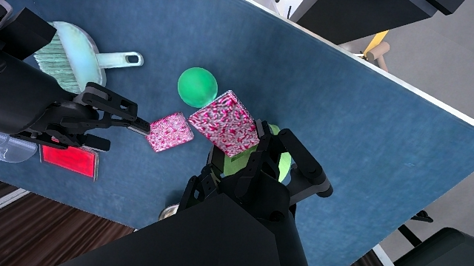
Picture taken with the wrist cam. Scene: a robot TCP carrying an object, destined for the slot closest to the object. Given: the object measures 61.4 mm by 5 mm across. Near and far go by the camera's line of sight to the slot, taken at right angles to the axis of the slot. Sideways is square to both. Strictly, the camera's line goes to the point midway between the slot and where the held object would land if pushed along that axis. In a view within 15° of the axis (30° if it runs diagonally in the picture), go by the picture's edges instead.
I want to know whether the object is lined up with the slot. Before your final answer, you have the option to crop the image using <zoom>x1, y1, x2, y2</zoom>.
<zoom>190, 70, 290, 170</zoom>
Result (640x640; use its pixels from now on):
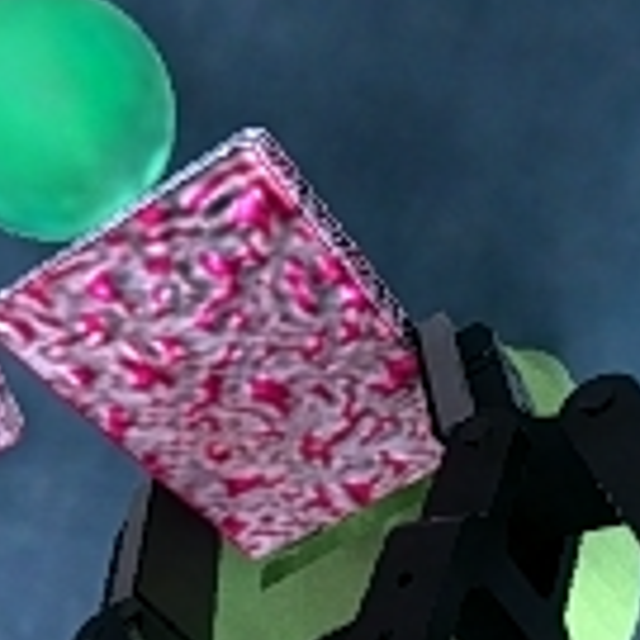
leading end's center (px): (371,498)
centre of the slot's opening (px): (371,515)
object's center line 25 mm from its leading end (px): (311,436)
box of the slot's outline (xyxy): [260, 434, 489, 592]
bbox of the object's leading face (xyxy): [263, 430, 486, 559]
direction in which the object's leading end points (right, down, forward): [0.54, 0.57, 0.61]
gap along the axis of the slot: 3 mm
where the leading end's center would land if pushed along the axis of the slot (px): (376,503)
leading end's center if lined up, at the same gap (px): (366,510)
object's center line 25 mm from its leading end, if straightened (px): (310,443)
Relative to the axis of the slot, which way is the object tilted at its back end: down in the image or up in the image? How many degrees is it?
3° up
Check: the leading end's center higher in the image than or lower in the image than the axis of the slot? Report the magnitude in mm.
3 mm higher
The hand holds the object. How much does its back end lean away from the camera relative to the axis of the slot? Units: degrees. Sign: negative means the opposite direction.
4
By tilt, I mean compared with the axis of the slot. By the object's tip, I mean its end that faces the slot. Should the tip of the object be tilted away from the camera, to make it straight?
Yes
